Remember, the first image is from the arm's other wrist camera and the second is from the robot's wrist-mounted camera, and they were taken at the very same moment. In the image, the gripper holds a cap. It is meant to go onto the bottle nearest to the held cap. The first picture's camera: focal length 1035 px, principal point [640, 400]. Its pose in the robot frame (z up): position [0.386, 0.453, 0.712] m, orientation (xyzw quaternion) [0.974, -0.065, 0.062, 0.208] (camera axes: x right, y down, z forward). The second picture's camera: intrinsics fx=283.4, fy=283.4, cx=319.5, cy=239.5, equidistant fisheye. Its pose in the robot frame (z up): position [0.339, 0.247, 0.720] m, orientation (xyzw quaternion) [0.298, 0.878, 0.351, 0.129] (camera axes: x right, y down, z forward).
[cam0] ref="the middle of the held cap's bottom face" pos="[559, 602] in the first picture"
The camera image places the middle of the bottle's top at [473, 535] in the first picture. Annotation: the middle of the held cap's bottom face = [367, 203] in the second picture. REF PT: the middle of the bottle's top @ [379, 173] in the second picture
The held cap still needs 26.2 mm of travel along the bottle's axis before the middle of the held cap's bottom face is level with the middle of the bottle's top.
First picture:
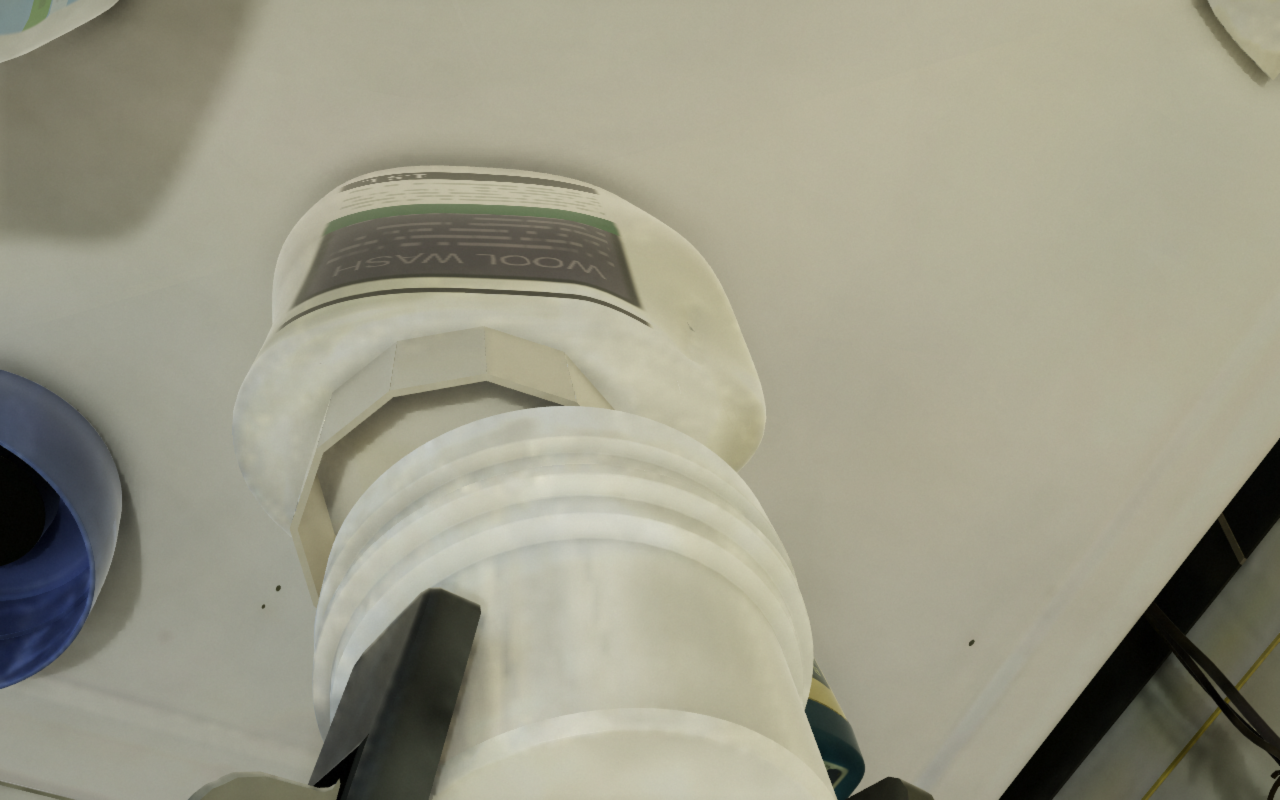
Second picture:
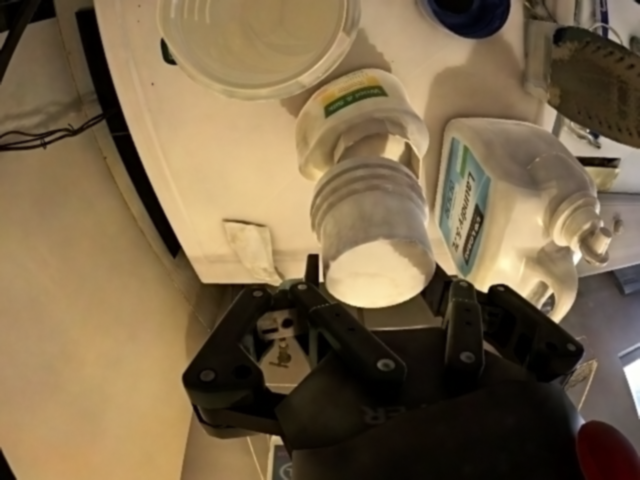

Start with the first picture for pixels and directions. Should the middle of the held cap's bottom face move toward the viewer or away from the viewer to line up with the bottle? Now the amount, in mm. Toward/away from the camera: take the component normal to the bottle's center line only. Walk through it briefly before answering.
The first picture: leading end at [559, 602], bottle at [473, 535]
The second picture: leading end at [367, 203], bottle at [379, 173]
Let g be the gap along the axis, d the offset away from the first picture's camera, and s the offset to the right in the first picture
s ≈ 14.0 mm
In the first picture it looks 11.3 mm out along the axis: 0.51 g + 0.86 d - 0.06 s = 11.3
In the second picture it looks 17.4 mm out along the axis: 0.53 g - 0.83 d + 0.17 s = 17.4
Solving: g = 26.2 mm, d = -1.4 mm
Answer: Away, 1.4 mm
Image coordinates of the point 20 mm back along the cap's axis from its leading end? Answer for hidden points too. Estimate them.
[569, 679]
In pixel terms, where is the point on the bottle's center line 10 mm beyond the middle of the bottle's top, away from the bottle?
[473, 564]
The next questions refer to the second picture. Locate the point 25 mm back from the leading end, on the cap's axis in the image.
[372, 228]
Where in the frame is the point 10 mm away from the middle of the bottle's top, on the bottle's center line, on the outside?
[381, 180]
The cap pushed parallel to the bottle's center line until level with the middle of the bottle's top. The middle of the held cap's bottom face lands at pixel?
[363, 182]
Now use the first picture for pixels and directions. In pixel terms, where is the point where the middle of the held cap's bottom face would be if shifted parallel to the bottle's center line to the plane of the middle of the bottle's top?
[548, 522]
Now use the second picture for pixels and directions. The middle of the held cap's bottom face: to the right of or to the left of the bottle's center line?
Left
